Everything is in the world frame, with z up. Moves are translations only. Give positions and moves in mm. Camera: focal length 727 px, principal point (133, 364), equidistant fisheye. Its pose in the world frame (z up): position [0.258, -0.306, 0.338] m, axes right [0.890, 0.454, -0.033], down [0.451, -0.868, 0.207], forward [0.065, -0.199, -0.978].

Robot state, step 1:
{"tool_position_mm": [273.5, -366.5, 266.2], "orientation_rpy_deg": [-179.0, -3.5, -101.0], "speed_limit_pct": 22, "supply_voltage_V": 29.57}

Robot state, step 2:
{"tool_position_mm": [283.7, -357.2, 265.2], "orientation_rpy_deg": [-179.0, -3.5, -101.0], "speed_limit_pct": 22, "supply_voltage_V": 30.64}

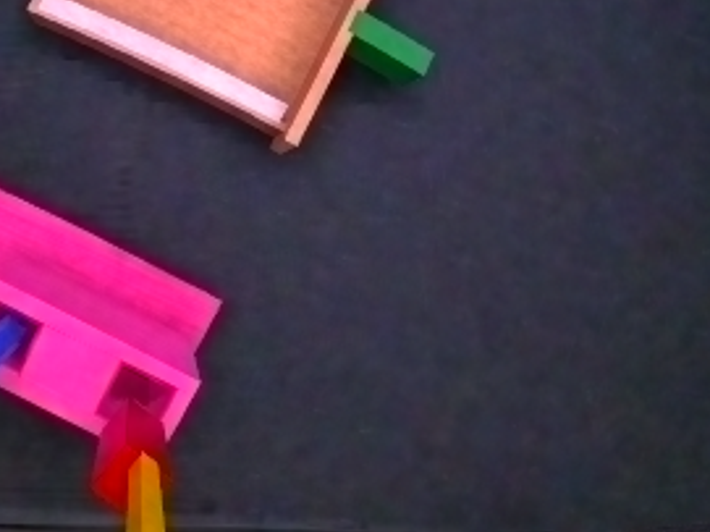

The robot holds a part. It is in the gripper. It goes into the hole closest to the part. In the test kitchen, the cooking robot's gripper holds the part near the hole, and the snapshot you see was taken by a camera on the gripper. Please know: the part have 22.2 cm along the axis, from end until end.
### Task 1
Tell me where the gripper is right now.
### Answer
[283.7, -357.2, 265.2]

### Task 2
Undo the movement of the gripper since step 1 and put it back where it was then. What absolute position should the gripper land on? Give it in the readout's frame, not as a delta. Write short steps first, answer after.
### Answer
Now at [283.7, -357.2, 265.2]
Move by [-10.2, -9.3, 1.0]
x: 283.7 - 10.2 = 273.5
y: -357.2 - 9.3 = -366.5
z: 265.2 + 1.0 = 266.2
So: [273.5, -366.5, 266.2]
